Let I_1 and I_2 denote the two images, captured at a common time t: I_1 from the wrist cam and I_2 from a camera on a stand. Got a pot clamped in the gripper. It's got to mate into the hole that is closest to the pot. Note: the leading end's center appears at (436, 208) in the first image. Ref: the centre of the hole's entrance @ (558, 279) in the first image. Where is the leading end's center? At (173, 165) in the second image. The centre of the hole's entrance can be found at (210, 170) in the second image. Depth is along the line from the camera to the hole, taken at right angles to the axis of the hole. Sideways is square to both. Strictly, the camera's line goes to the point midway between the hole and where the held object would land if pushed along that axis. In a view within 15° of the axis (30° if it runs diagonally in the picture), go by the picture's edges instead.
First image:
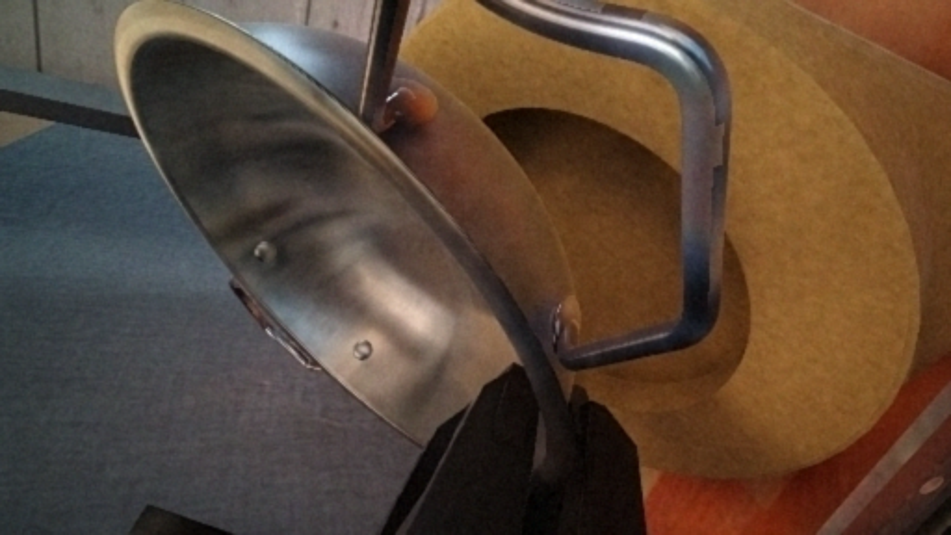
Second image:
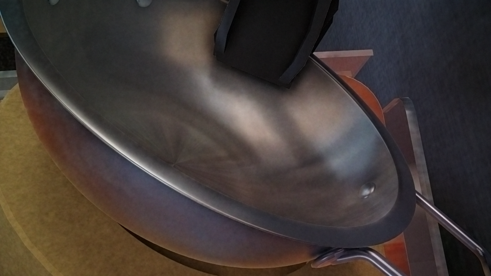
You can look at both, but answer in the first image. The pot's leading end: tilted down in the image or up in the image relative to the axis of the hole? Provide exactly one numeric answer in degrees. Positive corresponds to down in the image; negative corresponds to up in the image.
-4

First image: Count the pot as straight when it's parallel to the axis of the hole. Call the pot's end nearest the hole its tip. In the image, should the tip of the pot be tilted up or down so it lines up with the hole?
down

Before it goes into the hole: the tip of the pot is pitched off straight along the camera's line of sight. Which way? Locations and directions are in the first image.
Toward the lens

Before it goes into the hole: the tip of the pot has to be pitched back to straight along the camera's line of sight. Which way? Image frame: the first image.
Away from the lens

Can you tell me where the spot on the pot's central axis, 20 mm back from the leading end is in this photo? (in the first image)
(367, 268)

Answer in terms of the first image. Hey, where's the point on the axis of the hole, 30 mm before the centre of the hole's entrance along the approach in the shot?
(479, 362)

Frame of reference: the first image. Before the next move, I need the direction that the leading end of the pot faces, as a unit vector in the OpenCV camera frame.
[0.60, -0.62, 0.50]

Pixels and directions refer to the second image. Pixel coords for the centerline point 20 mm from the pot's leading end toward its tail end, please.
(212, 103)

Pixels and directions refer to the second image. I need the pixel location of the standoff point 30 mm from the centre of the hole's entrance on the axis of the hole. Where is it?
(251, 93)

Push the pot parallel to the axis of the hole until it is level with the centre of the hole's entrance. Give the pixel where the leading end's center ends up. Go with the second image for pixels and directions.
(151, 210)

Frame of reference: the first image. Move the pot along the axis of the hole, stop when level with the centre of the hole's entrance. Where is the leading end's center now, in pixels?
(484, 174)

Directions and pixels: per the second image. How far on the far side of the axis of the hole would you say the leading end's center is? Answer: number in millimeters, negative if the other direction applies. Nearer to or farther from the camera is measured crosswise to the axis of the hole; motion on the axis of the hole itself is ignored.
-28.3

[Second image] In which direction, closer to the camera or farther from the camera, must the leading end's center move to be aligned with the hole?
farther
